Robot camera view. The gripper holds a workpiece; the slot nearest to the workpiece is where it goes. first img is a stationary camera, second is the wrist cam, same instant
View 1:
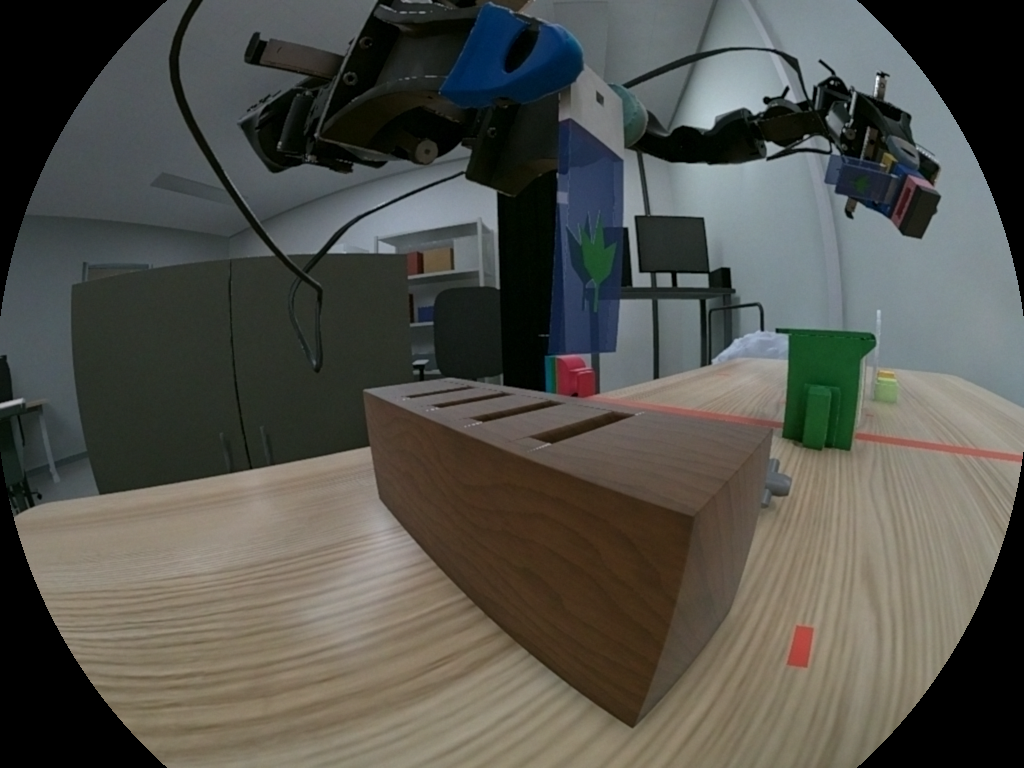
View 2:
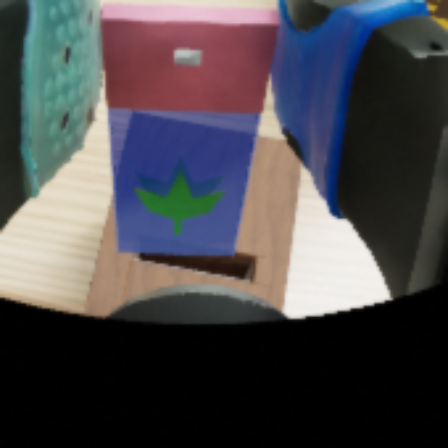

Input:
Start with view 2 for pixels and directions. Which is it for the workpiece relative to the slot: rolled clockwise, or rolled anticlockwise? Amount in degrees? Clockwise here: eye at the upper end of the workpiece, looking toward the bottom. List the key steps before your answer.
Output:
Across its bottom, its midline runs from (117, 246) to (234, 250)
Matched to the slot, that would run from (118, 238) to (233, 257)
So it's rolled about 9° anticlockwise
=> 9 degrees anticlockwise
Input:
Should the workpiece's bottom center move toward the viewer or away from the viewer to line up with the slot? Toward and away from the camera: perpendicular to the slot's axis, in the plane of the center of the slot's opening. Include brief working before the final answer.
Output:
View 2: bottom at (176, 248), slot at (194, 258)
View 1: bottom at (586, 353), slot at (587, 425)
Let g be the gap along the axis, d the offset away from view 2's camera, and s the offset to the right in view 2
s ≈ -4.7 mm
In view 2 it looks 1.1 mm out along the axis: 0.35 g + 0.94 d + 0.03 s = 1.1
In view 1 it looks 16.9 mm out along the axis: 0.96 g - 0.18 d - 0.2 s = 16.9
Solving: g = 15.8 mm, d = -4.6 mm
=> away
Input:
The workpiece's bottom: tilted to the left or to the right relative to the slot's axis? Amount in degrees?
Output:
3 degrees right
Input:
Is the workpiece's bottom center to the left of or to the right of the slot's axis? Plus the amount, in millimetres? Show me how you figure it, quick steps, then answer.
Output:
Bottom at (176, 248), slot at (194, 258)
Gap along the axis ≈ 15.8 mm
Pushed straight in, it lands at (171, 271)
Its miss has a component of 19.7 px to the left
Scale that way ≈ 4.19 px/mm
Offset = 19.7 / 4.19 = 4.7 mm
=> 4.7 mm left
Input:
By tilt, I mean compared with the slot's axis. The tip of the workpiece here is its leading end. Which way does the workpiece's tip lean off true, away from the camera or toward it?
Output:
Toward
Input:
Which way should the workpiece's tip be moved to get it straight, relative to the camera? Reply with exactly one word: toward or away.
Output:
away
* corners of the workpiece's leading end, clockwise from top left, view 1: (547, 354), (606, 351), (616, 352), (559, 355)
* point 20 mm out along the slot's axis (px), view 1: (586, 335)
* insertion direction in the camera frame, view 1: [0.05, 0.99, 0.15]
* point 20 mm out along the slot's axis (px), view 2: (202, 227)
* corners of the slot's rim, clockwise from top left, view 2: (138, 234), (255, 257), (252, 281), (132, 259)
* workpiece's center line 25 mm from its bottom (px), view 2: (179, 191)
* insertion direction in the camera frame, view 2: [-0.06, 0.54, 0.84]
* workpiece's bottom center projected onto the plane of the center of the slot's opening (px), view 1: (587, 417)
